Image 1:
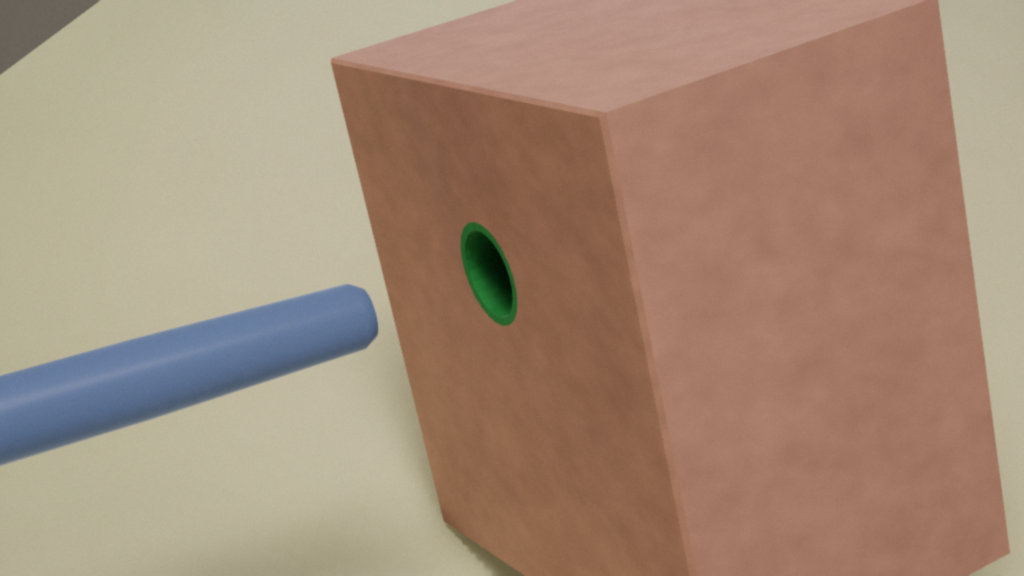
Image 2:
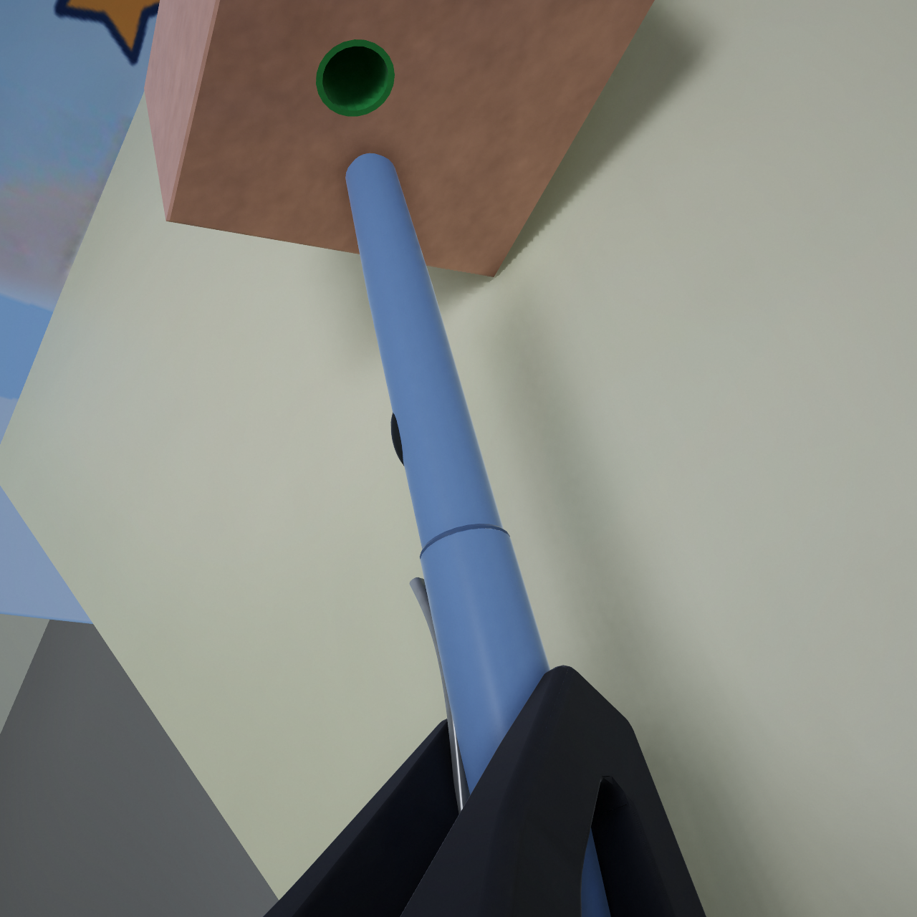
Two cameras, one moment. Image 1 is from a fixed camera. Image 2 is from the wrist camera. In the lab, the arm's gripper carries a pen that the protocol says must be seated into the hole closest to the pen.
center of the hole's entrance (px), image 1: (488,274)
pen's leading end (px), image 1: (368,312)
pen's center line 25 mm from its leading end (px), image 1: (204,360)
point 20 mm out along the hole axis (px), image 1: (366,320)
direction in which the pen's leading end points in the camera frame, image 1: [0.89, -0.27, 0.36]
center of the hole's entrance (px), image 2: (355,79)
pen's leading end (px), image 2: (369,169)
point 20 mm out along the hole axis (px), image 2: (380,136)
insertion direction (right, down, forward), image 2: [-0.30, -0.78, 0.55]
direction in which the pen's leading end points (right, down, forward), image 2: [-0.22, -0.82, 0.52]
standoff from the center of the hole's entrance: 16.0 mm
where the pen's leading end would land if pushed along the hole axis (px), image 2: (350,124)
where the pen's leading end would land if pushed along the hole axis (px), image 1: (462,277)

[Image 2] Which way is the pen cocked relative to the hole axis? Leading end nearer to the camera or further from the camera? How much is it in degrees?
nearer, 1°

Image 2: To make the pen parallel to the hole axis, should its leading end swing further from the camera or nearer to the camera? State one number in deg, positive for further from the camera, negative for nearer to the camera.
1

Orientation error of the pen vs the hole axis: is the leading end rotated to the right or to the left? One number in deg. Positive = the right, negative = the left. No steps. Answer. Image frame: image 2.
5

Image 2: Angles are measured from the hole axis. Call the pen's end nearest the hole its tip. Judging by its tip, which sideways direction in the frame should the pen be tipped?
Left

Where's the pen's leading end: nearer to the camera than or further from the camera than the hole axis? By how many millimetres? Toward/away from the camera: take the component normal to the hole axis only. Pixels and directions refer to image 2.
further, 8.6 mm

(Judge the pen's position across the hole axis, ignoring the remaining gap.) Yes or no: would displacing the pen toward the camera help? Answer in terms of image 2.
Yes

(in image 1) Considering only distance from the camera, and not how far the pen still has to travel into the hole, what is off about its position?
It is too far from the camera

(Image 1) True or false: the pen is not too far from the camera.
False
